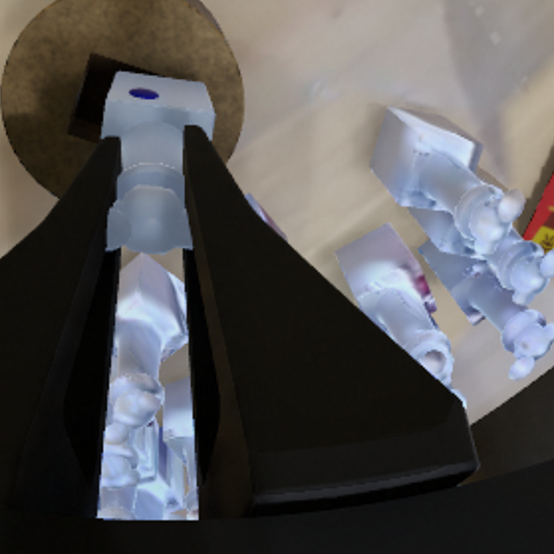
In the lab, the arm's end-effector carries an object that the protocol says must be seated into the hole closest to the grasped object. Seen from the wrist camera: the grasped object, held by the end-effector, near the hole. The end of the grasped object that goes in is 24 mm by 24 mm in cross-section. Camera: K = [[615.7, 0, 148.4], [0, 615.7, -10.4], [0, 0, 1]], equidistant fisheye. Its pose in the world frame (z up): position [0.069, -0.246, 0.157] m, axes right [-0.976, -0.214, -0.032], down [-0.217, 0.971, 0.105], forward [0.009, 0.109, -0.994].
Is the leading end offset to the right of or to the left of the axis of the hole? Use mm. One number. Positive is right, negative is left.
10

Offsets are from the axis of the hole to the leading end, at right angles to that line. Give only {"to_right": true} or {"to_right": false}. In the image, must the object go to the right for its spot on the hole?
{"to_right": false}

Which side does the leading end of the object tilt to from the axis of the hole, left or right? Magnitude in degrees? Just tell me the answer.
0°

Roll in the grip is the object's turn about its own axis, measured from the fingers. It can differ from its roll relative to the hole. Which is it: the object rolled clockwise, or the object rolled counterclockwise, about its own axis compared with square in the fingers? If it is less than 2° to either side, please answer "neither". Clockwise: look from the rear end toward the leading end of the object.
Clockwise

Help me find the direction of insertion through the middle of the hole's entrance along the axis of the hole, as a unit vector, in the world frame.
[0.00, 0.00, -1.00]

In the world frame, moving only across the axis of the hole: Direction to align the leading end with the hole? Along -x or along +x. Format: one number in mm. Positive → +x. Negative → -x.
10

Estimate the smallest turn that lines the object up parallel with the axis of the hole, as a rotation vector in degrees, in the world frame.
[-3, 0, 0]

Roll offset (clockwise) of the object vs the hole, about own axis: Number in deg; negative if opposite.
-10

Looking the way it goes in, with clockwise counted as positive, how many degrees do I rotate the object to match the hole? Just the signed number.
+10

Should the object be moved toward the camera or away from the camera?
toward the camera

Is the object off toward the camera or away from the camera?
away from the camera

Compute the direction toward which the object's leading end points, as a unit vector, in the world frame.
[0.00, 0.06, -1.00]

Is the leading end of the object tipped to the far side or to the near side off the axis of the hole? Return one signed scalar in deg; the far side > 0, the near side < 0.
3

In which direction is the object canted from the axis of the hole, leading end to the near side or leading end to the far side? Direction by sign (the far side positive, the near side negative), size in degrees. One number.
3

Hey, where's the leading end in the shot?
(154, 119)

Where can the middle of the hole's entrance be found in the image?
(120, 107)

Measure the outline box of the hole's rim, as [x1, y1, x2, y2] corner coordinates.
[64, 51, 178, 160]

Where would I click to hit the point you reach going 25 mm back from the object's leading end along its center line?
(153, 146)

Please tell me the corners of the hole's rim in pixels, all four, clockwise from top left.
(91, 51), (178, 80), (149, 160), (64, 133)

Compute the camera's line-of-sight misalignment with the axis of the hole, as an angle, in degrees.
18

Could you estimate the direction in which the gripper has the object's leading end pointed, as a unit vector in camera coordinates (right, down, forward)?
[0.02, -0.05, 1.00]

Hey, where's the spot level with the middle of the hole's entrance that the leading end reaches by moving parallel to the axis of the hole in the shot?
(155, 117)
